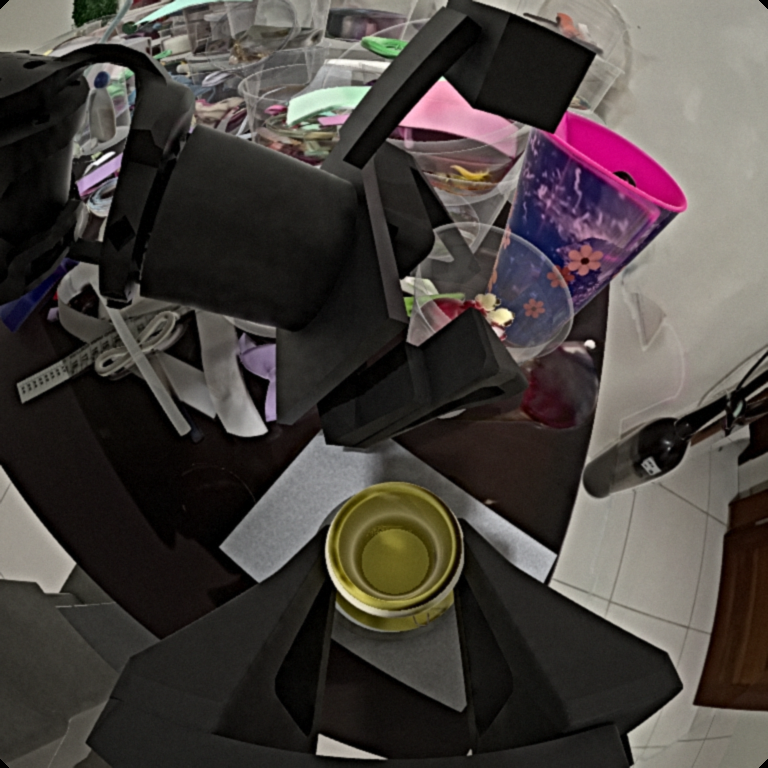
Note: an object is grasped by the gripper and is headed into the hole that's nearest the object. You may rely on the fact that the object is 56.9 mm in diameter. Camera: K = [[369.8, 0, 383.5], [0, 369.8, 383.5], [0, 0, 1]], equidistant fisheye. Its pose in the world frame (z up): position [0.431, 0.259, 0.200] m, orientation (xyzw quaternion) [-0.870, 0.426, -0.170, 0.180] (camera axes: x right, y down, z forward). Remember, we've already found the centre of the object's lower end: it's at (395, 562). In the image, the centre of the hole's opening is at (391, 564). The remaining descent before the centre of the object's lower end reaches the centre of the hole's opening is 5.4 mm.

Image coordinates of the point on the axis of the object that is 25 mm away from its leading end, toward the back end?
(394, 557)
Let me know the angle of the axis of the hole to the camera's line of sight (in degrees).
9
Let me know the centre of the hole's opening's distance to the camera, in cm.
15.8 cm
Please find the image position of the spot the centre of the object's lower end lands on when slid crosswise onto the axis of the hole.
(394, 564)
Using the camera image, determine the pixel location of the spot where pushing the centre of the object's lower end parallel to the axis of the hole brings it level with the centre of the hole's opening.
(392, 562)
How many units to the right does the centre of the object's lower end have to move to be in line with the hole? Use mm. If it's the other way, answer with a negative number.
0
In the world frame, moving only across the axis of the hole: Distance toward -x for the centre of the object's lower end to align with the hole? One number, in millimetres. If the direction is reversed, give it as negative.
+1
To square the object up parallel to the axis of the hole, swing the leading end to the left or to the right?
left
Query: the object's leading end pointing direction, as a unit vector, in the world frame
[0.05, -0.18, -0.98]
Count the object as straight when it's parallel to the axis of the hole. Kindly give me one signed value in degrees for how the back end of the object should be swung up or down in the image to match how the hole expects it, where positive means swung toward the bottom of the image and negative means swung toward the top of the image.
+4°
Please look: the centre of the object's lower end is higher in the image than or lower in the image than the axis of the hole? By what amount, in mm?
1 mm higher
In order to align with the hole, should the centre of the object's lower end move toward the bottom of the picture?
yes
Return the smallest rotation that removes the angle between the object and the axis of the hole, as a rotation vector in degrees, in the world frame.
[11, 3, 0]
